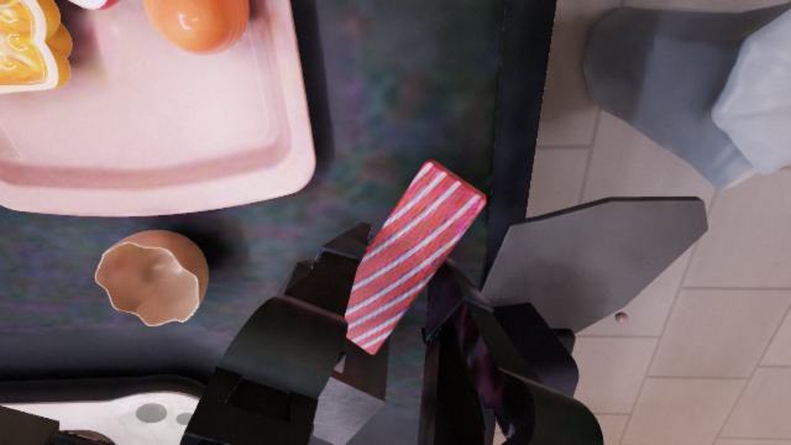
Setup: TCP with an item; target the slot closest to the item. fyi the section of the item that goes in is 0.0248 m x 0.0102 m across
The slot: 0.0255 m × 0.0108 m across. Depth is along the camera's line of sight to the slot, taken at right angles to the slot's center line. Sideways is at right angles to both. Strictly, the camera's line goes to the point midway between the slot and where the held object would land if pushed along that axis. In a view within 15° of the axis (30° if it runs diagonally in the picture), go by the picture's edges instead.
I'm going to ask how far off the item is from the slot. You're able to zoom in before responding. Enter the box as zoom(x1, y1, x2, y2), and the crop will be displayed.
zoom(200, 160, 480, 440)
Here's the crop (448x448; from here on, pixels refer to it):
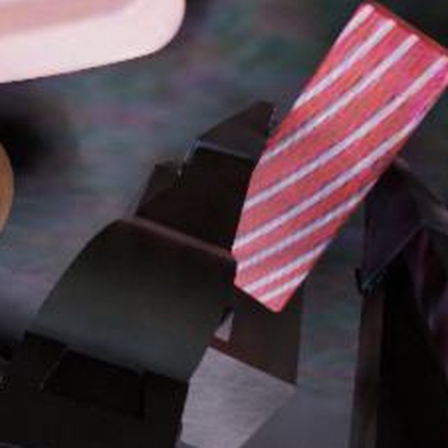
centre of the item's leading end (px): (241, 276)
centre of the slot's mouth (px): (186, 304)
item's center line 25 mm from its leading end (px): (293, 200)
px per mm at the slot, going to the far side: 3.0
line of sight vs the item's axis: 57°
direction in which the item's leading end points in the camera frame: [-0.53, 0.80, 0.29]
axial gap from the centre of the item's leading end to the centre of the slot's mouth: 12.6 mm
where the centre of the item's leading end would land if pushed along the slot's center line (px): (217, 306)
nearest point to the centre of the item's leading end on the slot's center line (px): (211, 272)
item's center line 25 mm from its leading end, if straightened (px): (294, 210)
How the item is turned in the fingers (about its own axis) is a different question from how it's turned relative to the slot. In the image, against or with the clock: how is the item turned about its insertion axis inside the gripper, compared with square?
with the clock
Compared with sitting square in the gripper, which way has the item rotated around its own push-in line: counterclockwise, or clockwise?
It has rotated clockwise, by 18 degrees.
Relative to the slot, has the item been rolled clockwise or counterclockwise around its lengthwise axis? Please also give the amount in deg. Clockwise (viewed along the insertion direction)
15° clockwise
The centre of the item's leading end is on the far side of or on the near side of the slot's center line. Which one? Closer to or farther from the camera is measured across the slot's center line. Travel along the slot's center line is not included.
far side
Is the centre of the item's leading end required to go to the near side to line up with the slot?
yes
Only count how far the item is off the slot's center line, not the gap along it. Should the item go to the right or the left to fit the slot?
It should go to the left.
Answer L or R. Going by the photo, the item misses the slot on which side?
R
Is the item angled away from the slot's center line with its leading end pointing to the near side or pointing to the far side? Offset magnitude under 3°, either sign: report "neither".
near side
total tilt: 9°
